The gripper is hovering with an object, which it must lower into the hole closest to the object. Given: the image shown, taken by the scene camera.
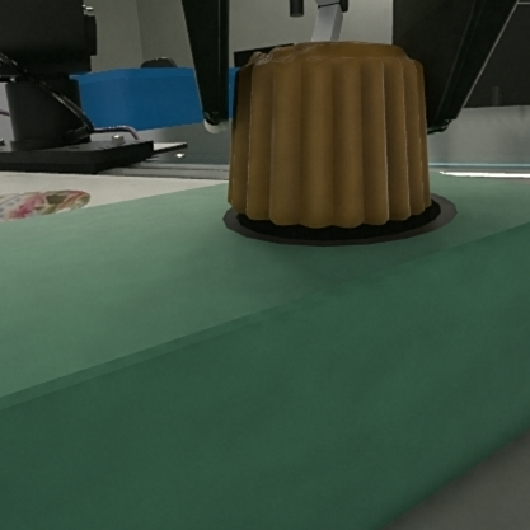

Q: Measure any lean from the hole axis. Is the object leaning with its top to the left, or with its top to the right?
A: Top to the right
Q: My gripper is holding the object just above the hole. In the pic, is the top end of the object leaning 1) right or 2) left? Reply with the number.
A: 1
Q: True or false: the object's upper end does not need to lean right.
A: true
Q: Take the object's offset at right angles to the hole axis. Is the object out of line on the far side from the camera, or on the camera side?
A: On the camera side, 1.8 mm.
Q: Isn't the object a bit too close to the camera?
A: Yes
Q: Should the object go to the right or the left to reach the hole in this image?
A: The right
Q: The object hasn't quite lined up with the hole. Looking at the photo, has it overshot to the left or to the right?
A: It has overshot to the left.
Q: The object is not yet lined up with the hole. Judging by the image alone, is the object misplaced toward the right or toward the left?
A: Toward the left
